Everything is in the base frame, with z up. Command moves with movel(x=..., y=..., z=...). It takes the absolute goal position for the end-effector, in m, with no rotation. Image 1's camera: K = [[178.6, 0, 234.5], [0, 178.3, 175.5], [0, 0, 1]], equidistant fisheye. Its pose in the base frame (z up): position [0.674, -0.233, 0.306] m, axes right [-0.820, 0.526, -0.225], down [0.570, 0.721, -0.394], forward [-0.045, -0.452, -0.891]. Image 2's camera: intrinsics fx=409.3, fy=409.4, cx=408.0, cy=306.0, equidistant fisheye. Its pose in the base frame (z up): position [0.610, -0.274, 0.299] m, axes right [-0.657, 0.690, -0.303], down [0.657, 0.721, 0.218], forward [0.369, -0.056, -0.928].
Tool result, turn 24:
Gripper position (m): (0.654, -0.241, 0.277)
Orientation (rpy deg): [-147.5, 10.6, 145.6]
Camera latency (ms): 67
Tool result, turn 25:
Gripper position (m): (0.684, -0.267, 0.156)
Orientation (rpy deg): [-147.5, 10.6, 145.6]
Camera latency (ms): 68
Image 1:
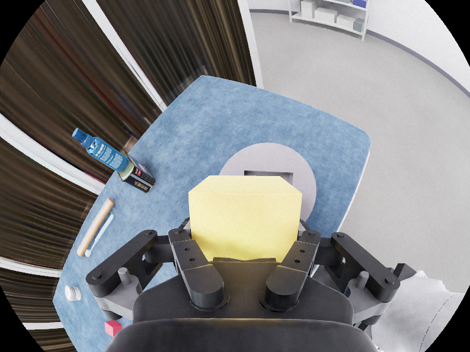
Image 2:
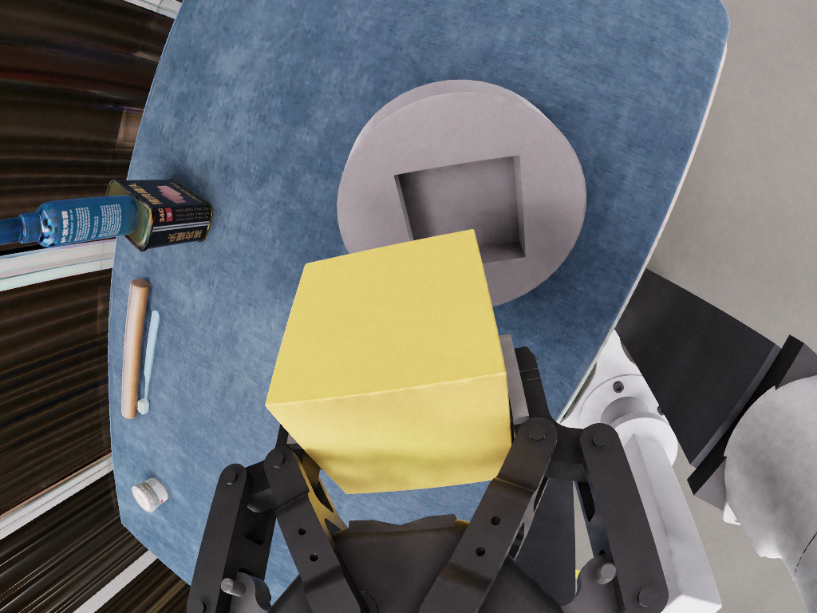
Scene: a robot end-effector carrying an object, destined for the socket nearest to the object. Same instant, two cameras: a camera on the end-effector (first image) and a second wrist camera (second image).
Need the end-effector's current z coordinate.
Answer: 0.156
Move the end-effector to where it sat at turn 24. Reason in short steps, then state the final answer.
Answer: Now at (0.684, -0.267, 0.156)
Move by (-0.030, 0.026, 0.121)
x: 0.684 - 0.030 = 0.654
y: -0.267 + 0.026 = -0.241
z: 0.156 + 0.121 = 0.277
Final answer: movel(x=0.654, y=-0.241, z=0.277)
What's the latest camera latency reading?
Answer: 68 ms
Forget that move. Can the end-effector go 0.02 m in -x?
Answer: movel(x=0.664, y=-0.267, z=0.156)
